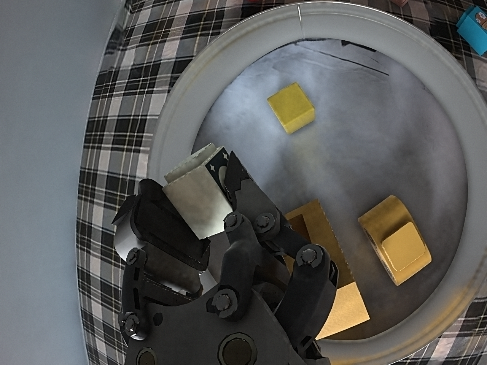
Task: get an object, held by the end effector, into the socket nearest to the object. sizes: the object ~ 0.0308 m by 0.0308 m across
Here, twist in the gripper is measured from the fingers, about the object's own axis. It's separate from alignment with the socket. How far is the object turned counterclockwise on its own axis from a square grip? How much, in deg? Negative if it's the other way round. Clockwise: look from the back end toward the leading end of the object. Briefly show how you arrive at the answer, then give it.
Across its leading end, its midline runs from (208, 224) to (249, 208)
Square in the fingers, that would run from (207, 227) to (250, 205)
So it's rolled about 10° clockwise
=> -10
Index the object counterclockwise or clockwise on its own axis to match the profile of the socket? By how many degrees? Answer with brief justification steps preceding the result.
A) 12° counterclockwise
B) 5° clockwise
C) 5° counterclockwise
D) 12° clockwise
Across its leading end, its midline runs from (208, 224) to (249, 208)
Matched to the socket, that would run from (207, 227) to (250, 205)
So it's rolled about 12° clockwise
=> A
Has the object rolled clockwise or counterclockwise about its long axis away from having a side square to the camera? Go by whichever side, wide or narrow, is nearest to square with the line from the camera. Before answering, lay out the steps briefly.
Across its leading end, its midline runs from (208, 224) to (249, 208)
Square to the camera, that would run from (206, 231) to (249, 202)
So it's rolled about 34° clockwise
=> Clockwise
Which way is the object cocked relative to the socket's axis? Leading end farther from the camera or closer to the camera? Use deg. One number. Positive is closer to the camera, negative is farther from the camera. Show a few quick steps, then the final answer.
If it were straight, the object would be seen about 64° from end-on
It's seen about 70° from end-on
Its back end leans 70 - 64 = 6° farther from the camera, so its leading end points closer to the camera
=> 6
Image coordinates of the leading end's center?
(228, 217)
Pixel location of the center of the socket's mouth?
(282, 238)
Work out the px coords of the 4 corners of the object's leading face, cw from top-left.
(216, 211), (255, 194), (243, 224), (199, 240)
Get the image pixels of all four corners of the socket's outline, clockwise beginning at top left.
(259, 233), (301, 213), (312, 244), (260, 267)
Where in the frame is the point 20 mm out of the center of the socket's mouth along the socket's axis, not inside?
(268, 216)
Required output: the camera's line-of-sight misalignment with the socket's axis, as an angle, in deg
53°
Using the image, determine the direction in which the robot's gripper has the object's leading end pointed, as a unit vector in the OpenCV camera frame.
[0.52, 0.81, 0.26]
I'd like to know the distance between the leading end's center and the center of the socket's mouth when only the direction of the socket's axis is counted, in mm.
32.3 mm
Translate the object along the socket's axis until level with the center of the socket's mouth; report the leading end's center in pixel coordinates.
(255, 252)
